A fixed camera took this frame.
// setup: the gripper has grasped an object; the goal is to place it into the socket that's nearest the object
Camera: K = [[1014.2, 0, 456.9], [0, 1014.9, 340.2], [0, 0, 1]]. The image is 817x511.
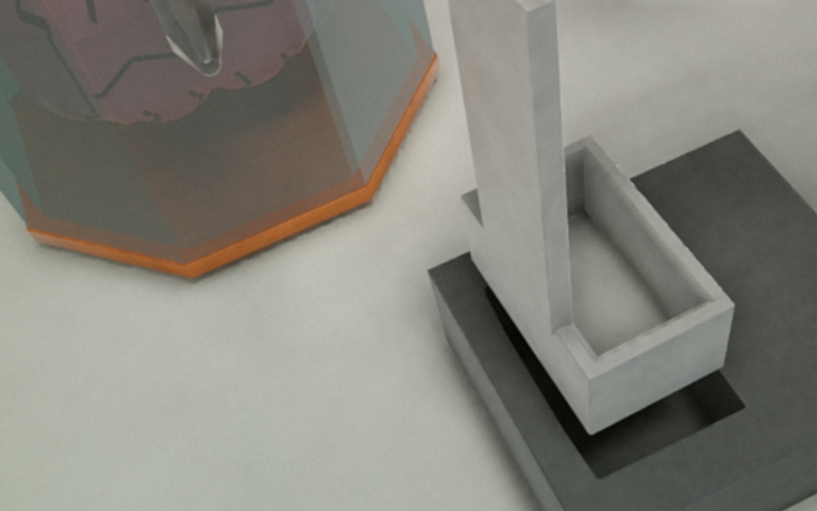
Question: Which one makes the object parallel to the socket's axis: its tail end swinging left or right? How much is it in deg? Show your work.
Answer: Bottom at (591, 309)
50 mm back along its center line: (586, 64)
If it were straight, that would be at (576, 63)
The difference has a component of 9.9 px right
At about 8.74 px/mm, that's 9.9 / 8.74 = 1.1 mm
Its tail end leans asin(1.1 / 50) = 1° that way, so its bottom points left
Final answer: 1° left
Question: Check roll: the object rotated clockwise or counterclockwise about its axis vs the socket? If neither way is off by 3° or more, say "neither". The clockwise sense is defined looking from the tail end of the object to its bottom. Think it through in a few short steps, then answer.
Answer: Across its bottom, its midline runs from (526, 341) to (654, 278)
Matched to the socket, that would run from (525, 339) to (655, 280)
So it's rolled about 2° counterclockwise
Final answer: neither
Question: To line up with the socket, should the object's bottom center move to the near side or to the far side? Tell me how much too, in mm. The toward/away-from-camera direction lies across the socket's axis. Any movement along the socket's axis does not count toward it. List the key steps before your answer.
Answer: Bottom at (591, 309), socket at (605, 345)
Gap along the axis ≈ 6.7 mm
Pushed straight in, it lands at (592, 333)
Its miss has a component of 12.8 px to the far side
Scale that way ≈ 5.2 px/mm
Offset = 12.8 / 5.2 = 2.5 mm
Final answer: 2.5 mm to the near side
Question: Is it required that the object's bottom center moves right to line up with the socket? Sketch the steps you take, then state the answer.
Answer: Bottom at (591, 309), socket at (605, 345)
Gap along the axis ≈ 6.7 mm
Pushed straight in, it lands at (592, 333)
Its miss has a component of 12.0 px left
Scale that way ≈ 6.27 px/mm
Offset = 12.0 / 6.27 = 1.9 mm
Final answer: yes
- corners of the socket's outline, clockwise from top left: (479, 290), (614, 228), (746, 407), (594, 481)
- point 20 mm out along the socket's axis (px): (602, 270)
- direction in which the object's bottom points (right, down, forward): [0.12, 0.54, 0.83]
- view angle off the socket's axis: 33°
